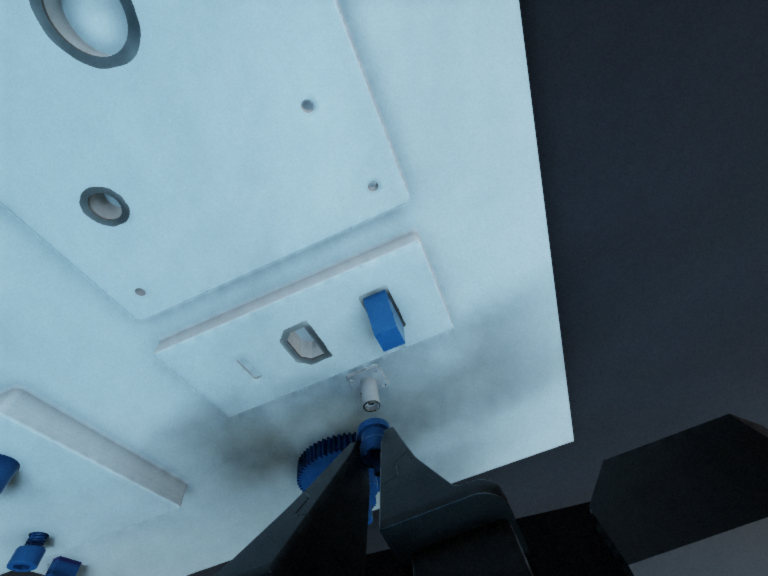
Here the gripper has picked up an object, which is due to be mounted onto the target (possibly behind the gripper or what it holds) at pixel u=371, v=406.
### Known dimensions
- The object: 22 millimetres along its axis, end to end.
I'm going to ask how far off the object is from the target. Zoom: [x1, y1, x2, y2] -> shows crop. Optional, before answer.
[310, 370, 430, 490]
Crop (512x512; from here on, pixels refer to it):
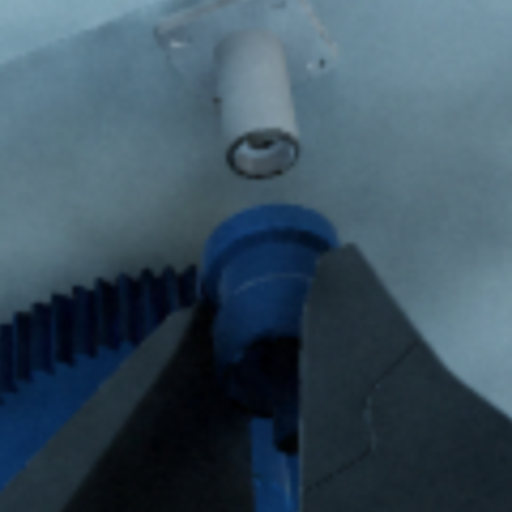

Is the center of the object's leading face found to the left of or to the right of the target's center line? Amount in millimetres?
left, 0.6 mm

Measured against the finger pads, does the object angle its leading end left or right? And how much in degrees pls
0°

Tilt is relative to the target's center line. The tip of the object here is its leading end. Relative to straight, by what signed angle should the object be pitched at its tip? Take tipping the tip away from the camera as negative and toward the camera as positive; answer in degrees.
+8°

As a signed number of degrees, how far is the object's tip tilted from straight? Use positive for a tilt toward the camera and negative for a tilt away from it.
-8°

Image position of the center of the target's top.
(263, 157)

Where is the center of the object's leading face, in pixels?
(270, 249)

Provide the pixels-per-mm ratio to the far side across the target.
5.5

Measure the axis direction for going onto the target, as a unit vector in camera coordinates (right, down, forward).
[-0.15, -0.58, 0.80]

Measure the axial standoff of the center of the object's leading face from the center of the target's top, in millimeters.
11.9 mm

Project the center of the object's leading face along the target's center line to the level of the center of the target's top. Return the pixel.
(257, 155)

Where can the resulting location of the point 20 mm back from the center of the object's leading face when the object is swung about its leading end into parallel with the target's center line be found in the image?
(296, 437)

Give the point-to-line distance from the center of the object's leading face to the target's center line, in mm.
0.8 mm
